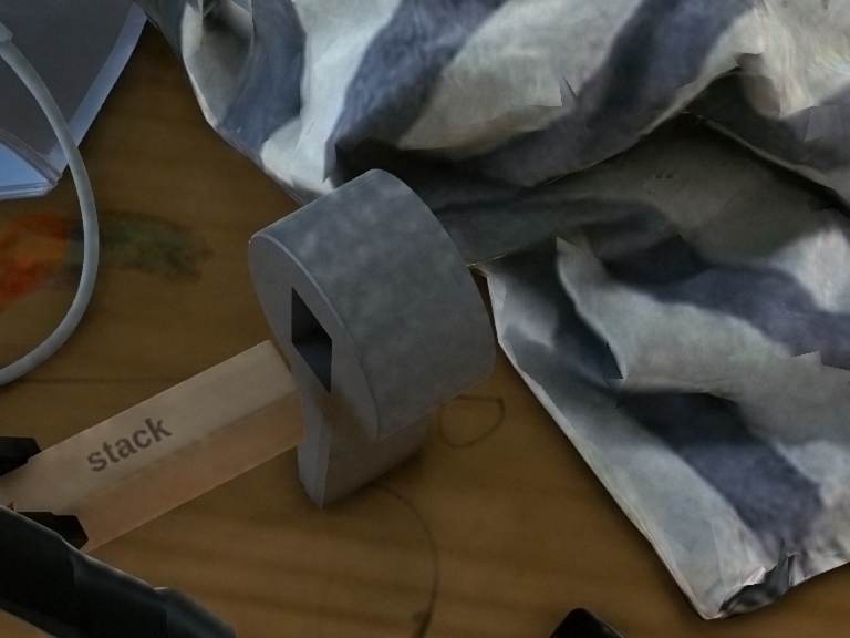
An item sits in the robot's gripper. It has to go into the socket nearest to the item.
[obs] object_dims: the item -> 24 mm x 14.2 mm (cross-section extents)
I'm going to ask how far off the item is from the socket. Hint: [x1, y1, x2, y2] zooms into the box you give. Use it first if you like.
[0, 100, 490, 590]
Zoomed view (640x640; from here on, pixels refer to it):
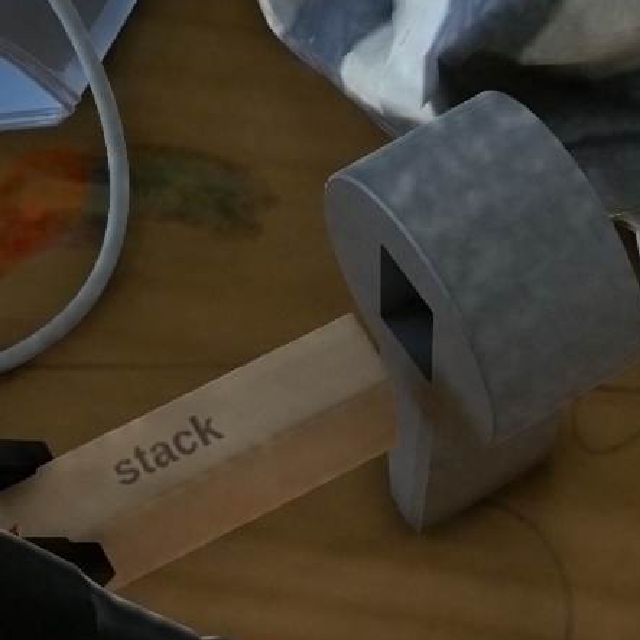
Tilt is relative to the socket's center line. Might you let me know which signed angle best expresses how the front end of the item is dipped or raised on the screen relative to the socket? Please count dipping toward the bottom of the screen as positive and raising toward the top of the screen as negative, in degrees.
+3°
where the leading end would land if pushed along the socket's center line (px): (412, 358)
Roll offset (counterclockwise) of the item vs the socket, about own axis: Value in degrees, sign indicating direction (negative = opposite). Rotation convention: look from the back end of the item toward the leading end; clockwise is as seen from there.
2
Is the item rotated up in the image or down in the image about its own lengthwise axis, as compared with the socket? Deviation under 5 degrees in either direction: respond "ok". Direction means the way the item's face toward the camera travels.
ok
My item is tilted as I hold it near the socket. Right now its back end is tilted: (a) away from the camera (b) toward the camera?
a
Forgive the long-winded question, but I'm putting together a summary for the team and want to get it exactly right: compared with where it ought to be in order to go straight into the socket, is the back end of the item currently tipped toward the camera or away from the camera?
Away
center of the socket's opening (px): (406, 315)
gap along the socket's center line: 6.9 mm
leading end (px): (376, 378)
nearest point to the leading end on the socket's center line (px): (370, 335)
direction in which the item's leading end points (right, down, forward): [0.87, -0.44, 0.24]
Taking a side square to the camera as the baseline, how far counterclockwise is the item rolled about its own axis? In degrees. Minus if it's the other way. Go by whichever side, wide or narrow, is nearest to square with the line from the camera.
26
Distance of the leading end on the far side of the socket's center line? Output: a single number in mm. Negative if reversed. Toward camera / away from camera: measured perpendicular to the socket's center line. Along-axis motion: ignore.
10.3
